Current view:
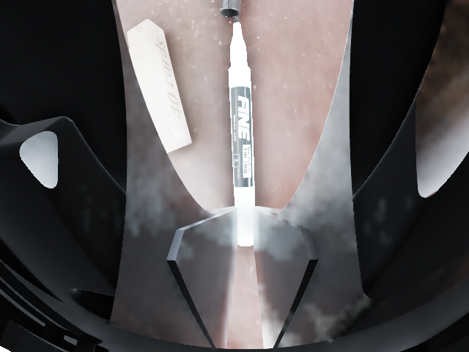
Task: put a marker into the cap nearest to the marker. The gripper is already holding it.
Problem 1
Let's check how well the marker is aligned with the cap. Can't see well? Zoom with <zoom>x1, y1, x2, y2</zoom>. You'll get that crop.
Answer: <zoom>170, 0, 270, 100</zoom>
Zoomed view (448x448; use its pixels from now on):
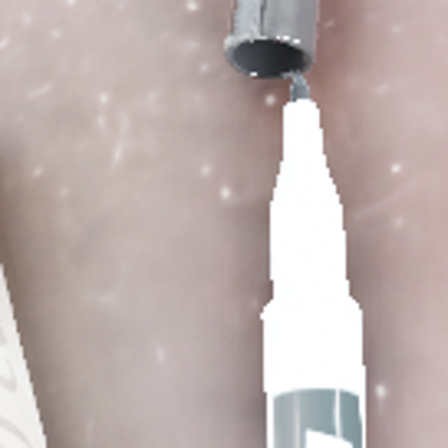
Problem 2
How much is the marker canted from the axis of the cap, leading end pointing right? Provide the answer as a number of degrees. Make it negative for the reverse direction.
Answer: -7
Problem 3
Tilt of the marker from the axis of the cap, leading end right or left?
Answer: Left
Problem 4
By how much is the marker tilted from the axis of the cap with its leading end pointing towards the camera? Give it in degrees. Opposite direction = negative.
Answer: -5
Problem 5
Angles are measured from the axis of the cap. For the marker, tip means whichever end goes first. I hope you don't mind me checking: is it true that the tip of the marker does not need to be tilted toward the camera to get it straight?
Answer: No
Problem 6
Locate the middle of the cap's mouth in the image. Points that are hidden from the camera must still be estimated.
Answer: (268, 59)
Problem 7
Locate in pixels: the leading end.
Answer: (298, 75)
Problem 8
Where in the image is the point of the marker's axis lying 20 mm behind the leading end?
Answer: (306, 209)
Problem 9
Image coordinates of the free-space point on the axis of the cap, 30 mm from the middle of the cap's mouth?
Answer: (244, 270)
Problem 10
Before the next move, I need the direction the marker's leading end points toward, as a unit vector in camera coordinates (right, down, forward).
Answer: [-0.04, -1.00, -0.05]
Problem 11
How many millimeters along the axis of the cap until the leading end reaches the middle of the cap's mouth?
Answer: 2.3 mm
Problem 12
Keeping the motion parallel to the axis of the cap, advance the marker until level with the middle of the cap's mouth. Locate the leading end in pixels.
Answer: (300, 60)
